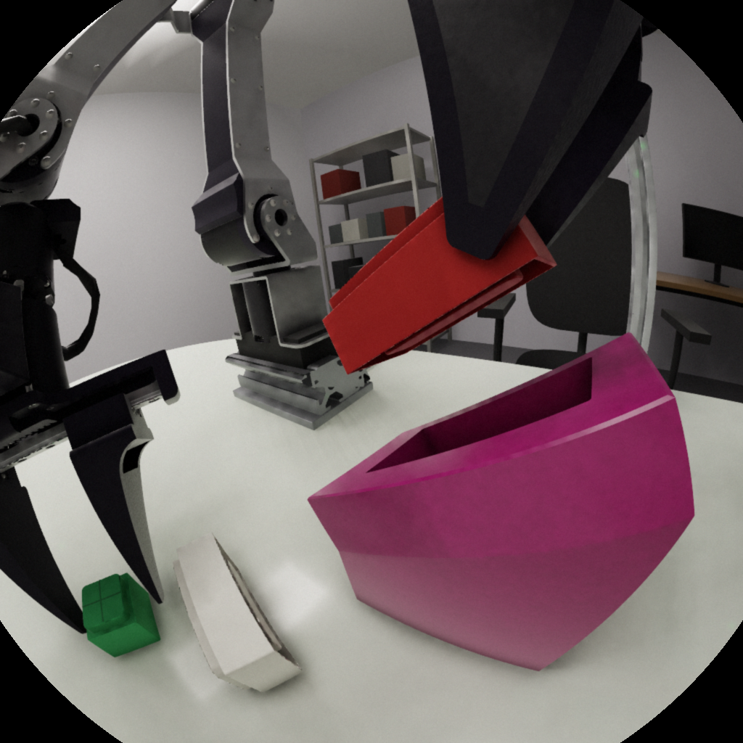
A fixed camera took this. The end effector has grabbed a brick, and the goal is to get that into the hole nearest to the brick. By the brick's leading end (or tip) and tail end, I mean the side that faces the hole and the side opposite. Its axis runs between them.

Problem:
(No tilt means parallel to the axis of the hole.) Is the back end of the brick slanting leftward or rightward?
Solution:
It slants rightward.
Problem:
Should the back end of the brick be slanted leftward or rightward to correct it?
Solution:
It should be slanted leftward.
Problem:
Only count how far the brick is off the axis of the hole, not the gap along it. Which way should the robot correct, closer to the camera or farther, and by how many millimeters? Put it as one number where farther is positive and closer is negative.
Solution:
-3.7 mm
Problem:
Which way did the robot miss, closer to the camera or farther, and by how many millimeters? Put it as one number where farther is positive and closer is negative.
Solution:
+3.7 mm
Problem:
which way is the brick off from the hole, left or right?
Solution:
right
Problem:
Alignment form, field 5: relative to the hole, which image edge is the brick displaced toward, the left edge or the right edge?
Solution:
Right edge
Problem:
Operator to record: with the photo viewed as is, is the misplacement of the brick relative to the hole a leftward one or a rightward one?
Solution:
Rightward
